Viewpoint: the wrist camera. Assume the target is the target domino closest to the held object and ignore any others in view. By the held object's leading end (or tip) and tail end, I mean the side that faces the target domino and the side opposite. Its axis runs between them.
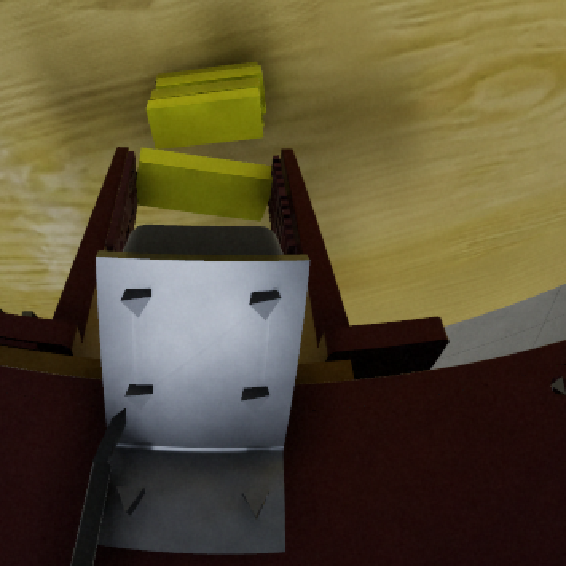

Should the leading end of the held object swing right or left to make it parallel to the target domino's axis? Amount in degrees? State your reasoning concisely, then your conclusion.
Leading end at (203, 178)
10 mm back along its center line: (203, 199)
If it were straight, that would be at (203, 198)
The difference has a component of 0.2 px right
At about 3.05 px/mm, that's 0.2 / 3.05 = 0.1 mm
Its tail end leans asin(0.1 / 10) = 1° that way, so its leading end points left
So: right, 1 degree

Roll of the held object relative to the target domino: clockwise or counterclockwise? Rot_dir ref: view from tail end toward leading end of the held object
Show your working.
Across its leading end, its midline runs from (138, 169) to (267, 187)
Matched to the target domino, that would run from (139, 184) to (269, 171)
So it's rolled about 18° clockwise
So: clockwise

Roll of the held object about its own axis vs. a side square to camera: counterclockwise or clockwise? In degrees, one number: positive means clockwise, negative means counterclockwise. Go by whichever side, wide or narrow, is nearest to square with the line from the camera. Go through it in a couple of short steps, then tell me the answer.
Across its leading end, its midline runs from (138, 169) to (267, 187)
Square to the camera, that would run from (138, 177) to (268, 179)
So it's rolled about 9° clockwise
So: 9

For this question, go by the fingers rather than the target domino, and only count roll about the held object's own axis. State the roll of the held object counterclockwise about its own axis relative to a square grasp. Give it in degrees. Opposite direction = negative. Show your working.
Across its leading end, its midline runs from (138, 169) to (267, 187)
Square in the fingers, that would run from (138, 177) to (268, 179)
So it's rolled about 9° clockwise
So: -9

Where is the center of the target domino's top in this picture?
(205, 124)

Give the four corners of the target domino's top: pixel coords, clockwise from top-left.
(145, 109), (259, 95), (264, 138), (155, 150)

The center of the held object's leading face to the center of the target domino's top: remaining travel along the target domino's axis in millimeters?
33.7 mm

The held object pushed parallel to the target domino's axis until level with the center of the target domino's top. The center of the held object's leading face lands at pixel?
(205, 125)
